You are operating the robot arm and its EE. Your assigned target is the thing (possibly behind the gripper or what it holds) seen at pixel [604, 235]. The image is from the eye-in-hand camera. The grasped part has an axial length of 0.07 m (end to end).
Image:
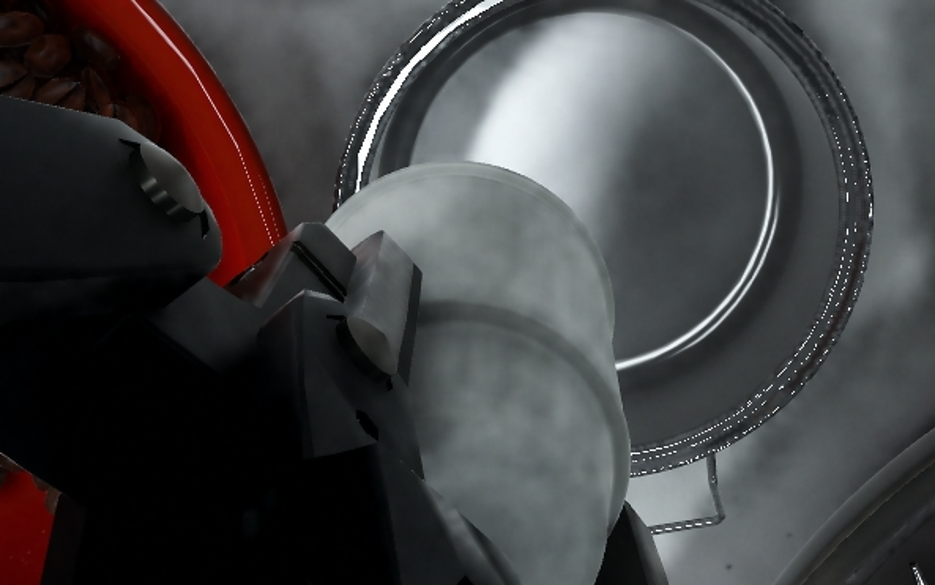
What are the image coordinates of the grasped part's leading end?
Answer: (455, 315)

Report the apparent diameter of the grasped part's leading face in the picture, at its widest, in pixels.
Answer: 316

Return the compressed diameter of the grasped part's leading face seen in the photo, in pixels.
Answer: 298

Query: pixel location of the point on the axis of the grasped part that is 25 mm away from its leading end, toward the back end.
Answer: (454, 378)

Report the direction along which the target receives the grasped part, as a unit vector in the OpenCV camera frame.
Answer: [-0.02, -0.31, 0.95]

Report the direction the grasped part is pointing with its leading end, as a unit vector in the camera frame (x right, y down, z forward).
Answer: [-0.04, -0.32, 0.95]

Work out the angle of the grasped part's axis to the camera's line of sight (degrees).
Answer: 19

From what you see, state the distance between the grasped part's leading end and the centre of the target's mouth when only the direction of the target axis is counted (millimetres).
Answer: 46.8

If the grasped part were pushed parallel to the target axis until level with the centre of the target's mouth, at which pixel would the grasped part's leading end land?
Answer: (459, 236)

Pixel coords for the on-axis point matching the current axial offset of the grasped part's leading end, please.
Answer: (636, 313)

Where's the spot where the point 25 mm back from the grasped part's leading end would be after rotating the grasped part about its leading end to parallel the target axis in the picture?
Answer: (451, 376)

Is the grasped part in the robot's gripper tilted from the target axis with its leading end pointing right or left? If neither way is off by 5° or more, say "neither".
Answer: neither

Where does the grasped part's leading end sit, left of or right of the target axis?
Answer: left

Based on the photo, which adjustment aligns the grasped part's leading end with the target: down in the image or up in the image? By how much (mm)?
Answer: 0.1 mm up

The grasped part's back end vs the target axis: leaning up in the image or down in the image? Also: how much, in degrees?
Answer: 1° down

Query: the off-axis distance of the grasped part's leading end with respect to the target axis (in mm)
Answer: 26.5
